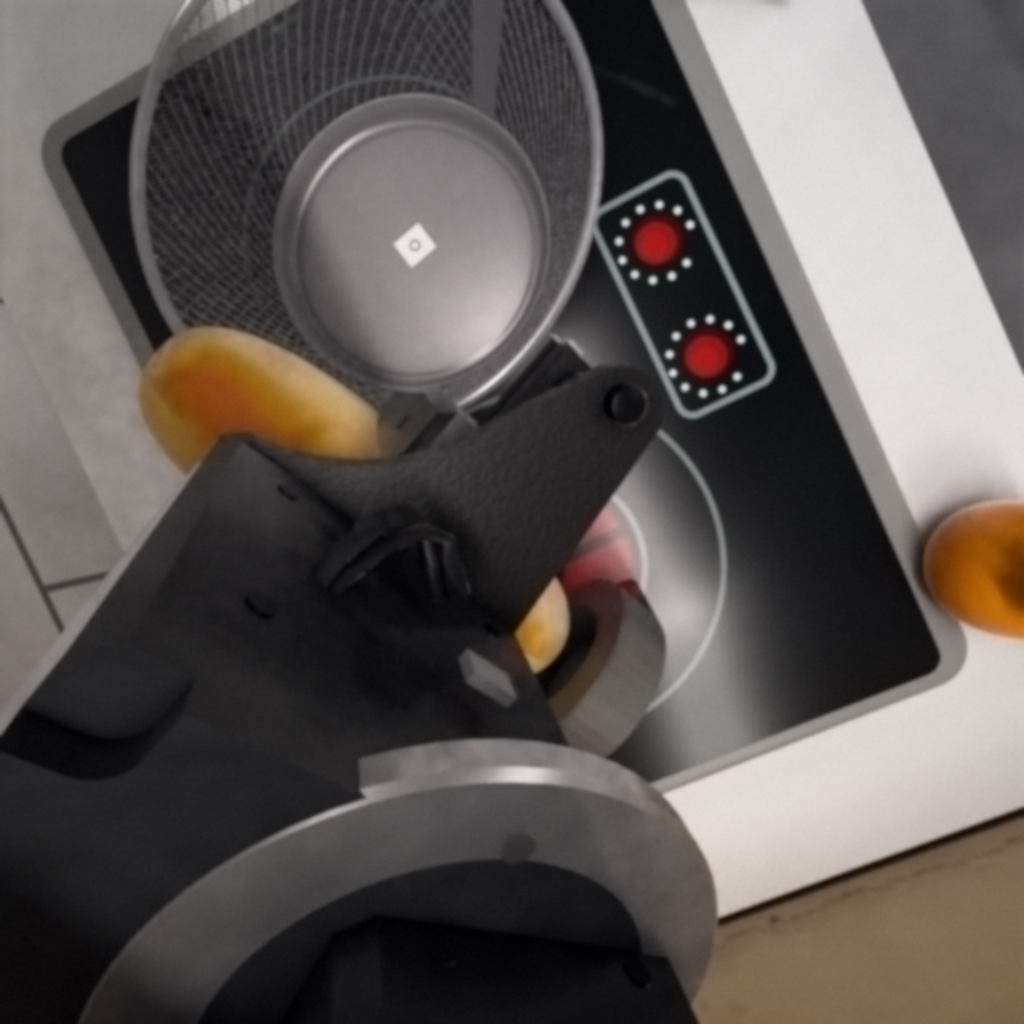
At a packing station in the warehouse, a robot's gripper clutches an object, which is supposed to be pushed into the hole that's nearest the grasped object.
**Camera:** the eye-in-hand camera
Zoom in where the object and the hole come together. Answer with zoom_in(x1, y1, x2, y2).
zoom_in(190, 300, 750, 860)
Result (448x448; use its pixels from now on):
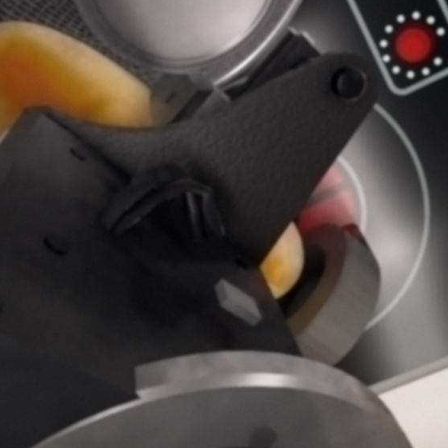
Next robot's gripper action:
It's lined up and straight, so push it straight in.
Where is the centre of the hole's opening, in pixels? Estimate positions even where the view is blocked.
[291, 283]
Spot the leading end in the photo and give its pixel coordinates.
[289, 279]
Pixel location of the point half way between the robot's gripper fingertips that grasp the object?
[145, 159]
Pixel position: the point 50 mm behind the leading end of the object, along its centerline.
[160, 181]
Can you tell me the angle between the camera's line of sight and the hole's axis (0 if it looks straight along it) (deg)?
63 deg
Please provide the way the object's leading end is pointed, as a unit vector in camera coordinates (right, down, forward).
[0.74, 0.61, 0.28]
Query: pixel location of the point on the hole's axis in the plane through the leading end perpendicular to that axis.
[288, 280]
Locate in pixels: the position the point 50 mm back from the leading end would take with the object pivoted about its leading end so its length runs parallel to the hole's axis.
[160, 181]
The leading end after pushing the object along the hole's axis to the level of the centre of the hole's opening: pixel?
[292, 282]
